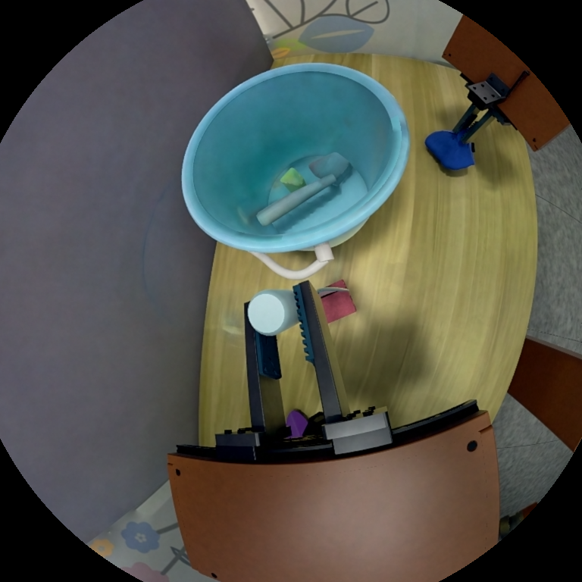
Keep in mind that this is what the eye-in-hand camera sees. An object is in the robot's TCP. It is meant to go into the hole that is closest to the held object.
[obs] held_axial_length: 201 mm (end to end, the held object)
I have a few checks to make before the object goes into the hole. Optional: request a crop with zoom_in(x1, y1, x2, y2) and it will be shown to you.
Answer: zoom_in(270, 250, 370, 350)
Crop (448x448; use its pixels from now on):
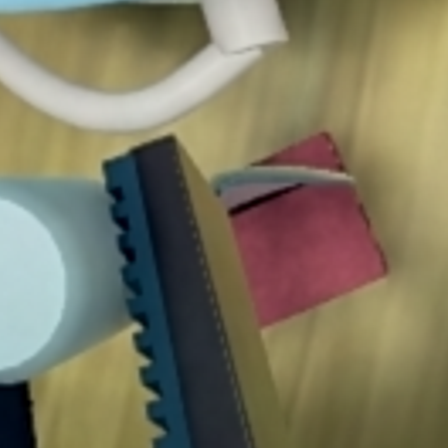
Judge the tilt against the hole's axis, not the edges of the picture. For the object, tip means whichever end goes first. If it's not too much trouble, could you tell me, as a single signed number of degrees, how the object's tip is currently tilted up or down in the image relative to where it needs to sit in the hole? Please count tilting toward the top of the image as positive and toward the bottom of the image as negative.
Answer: -2°
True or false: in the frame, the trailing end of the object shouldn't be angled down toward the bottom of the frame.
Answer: False
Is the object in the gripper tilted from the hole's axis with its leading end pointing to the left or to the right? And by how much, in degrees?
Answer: 0 deg
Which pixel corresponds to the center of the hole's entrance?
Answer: (237, 202)
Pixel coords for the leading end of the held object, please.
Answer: (238, 201)
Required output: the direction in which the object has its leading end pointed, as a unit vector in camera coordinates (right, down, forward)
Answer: [0.28, 0.00, 0.96]
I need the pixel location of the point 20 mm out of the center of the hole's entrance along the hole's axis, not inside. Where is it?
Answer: (227, 206)
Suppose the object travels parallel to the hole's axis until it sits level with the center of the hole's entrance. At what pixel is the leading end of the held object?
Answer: (243, 200)
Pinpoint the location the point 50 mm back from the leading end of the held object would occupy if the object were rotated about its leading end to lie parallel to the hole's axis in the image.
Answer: (209, 212)
